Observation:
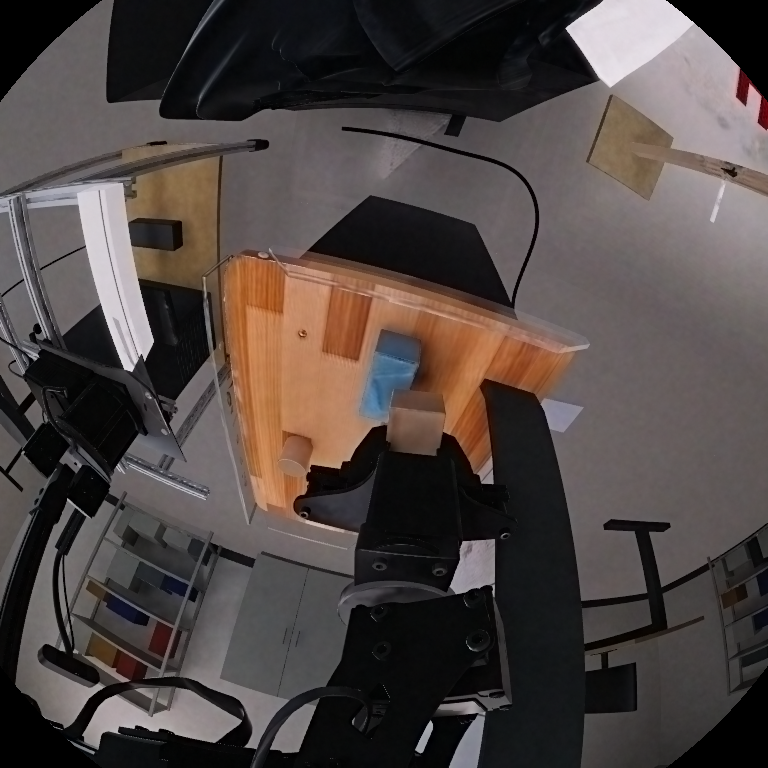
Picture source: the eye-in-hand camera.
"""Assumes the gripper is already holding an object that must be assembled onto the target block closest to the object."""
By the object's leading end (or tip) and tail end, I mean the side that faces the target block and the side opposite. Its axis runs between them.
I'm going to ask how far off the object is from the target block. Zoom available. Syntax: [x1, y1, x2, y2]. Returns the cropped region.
[340, 340, 560, 560]
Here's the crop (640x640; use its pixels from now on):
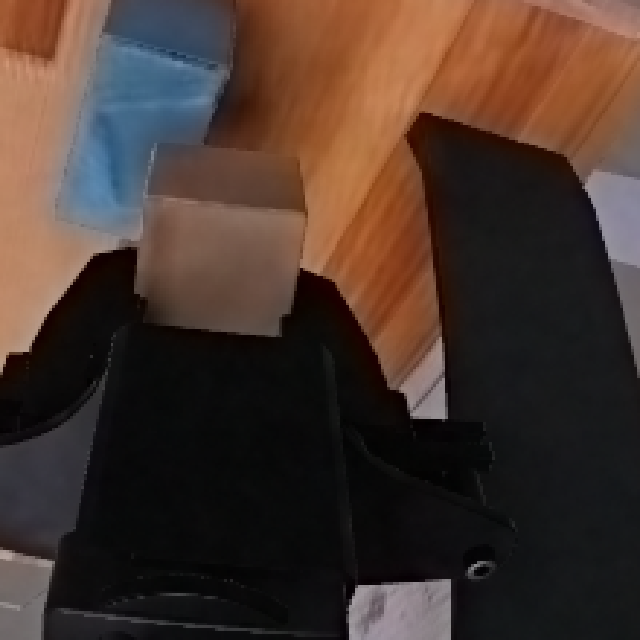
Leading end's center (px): (209, 279)
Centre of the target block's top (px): (133, 152)
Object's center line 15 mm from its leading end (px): (207, 314)
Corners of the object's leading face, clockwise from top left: (155, 138), (298, 154), (256, 401), (129, 387)
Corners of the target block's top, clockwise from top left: (99, 32), (234, 69), (161, 250), (49, 221)
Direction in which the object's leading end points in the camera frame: [0.11, -0.33, 0.94]
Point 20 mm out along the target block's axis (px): (121, 215)
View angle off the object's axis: 28°
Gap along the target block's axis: 27.8 mm
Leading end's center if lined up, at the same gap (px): (116, 242)
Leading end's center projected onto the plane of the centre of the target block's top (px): (218, 188)
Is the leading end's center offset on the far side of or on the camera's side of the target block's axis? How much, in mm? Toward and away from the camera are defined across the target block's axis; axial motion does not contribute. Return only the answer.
7.5 mm to the far side
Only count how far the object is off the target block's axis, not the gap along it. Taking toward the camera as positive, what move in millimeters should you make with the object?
7.5 mm
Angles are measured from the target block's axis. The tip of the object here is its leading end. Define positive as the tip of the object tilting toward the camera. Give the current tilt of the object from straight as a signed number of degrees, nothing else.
-22
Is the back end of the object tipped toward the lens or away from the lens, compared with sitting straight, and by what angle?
Toward the lens, 22°
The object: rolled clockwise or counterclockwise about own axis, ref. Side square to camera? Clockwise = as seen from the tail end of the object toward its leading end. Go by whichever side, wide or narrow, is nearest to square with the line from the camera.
Clockwise
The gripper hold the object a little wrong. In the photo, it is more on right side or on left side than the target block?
Right side
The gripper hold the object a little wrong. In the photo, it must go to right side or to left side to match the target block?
Left side
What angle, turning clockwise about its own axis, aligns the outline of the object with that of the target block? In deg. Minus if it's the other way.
11
